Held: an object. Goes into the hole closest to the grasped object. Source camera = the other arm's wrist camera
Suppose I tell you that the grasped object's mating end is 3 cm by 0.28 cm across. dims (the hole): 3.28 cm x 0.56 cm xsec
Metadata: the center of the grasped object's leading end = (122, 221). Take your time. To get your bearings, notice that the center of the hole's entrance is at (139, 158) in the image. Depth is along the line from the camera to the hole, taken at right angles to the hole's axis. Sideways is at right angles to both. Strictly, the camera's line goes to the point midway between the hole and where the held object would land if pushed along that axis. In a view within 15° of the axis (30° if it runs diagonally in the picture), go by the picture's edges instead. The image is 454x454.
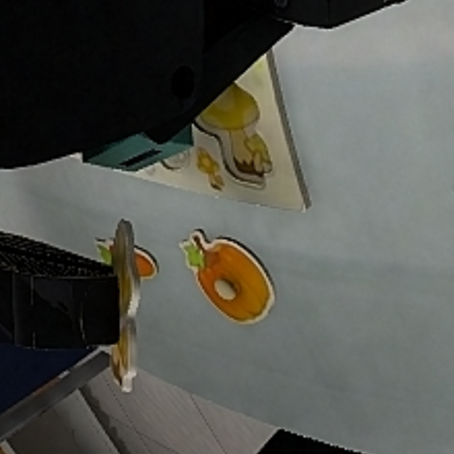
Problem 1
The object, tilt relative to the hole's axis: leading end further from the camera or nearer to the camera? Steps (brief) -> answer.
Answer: If it were straight, the object would be seen about 81° from end-on
It's seen about 69° from end-on
Its back end leans 81 - 69 = 12° nearer to the camera, so its leading end points further from the camera
Answer: Further

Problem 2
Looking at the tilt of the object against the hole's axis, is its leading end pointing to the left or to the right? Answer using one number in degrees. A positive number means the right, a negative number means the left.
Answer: +8

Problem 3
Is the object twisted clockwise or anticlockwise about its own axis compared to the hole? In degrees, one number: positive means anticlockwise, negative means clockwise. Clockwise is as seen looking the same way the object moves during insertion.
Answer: +12
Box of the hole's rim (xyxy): [117, 149, 163, 166]
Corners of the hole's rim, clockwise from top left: (117, 164), (152, 149), (163, 151), (128, 166)

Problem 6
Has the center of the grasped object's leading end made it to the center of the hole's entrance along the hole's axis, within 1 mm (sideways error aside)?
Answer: No
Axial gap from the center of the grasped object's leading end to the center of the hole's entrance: 28.4 mm
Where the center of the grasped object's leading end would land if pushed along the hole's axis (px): (116, 151)
